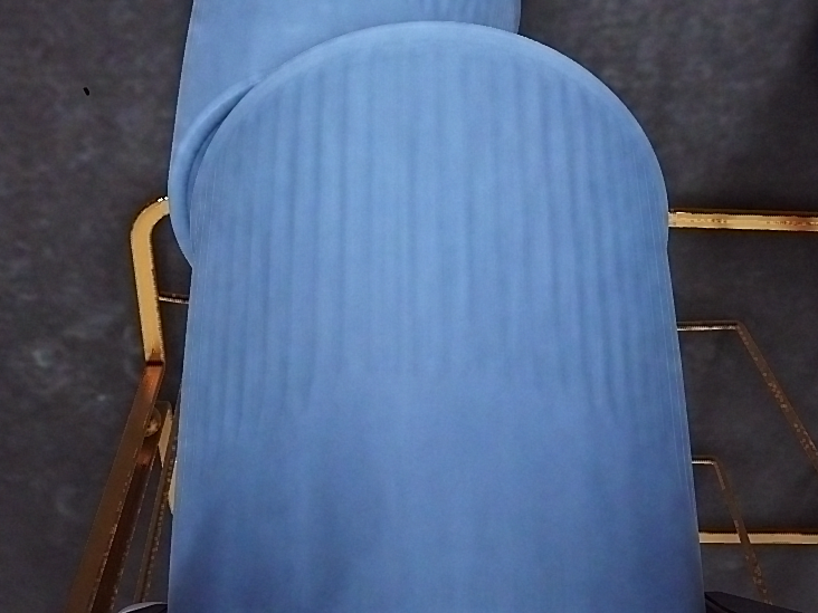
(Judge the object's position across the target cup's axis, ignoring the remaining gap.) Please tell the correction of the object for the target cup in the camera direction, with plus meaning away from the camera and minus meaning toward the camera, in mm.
-0.9 mm
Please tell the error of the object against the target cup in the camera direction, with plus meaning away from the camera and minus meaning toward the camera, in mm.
+0.9 mm
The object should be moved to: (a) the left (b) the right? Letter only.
a
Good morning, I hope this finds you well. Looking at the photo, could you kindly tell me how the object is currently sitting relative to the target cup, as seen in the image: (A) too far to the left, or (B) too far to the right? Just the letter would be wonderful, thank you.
B
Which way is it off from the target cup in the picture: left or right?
Right
